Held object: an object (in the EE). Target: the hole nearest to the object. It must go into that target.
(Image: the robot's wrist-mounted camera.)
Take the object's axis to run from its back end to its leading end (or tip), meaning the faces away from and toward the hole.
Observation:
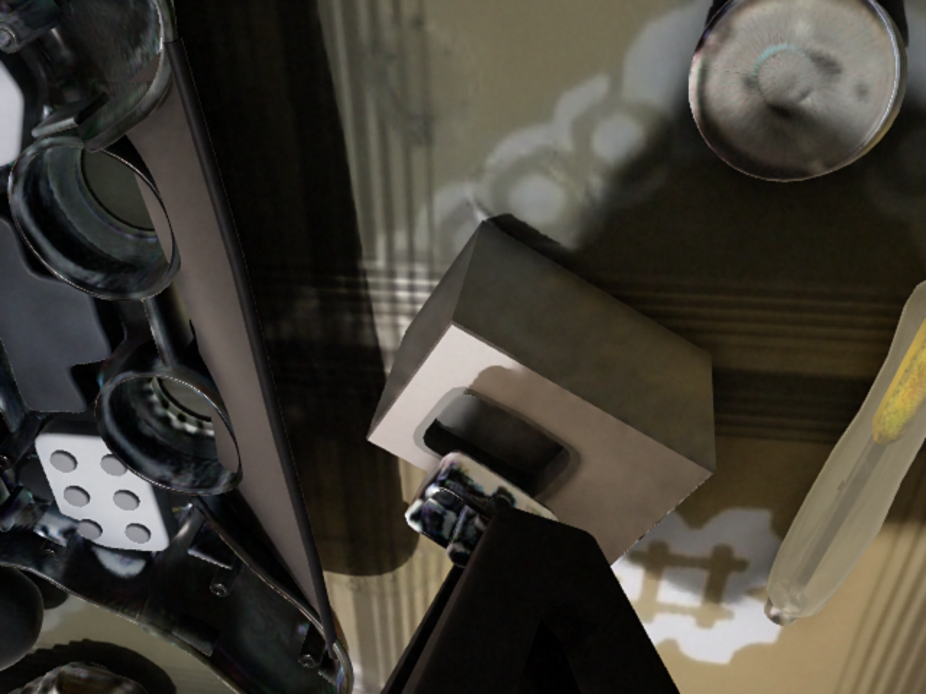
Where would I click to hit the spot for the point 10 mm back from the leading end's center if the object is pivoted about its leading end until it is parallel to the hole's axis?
(479,554)
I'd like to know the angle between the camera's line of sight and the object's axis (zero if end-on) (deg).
46 degrees
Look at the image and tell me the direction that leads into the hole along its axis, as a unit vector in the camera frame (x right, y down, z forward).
[0.17, -0.59, 0.79]
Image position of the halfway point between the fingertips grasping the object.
(525,540)
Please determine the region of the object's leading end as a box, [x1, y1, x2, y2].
[421, 448, 559, 549]
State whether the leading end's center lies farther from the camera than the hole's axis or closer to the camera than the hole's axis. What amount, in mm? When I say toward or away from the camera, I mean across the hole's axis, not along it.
Closer, 7 mm
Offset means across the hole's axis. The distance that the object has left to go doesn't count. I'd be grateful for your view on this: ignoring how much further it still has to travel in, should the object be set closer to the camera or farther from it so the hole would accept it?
farther
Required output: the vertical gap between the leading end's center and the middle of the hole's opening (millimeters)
19 mm
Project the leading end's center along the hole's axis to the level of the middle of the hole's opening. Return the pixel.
(507,416)
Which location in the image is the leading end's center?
(490,501)
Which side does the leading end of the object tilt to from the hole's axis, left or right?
Right
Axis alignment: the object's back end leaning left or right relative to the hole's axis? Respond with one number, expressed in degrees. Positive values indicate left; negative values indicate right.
7
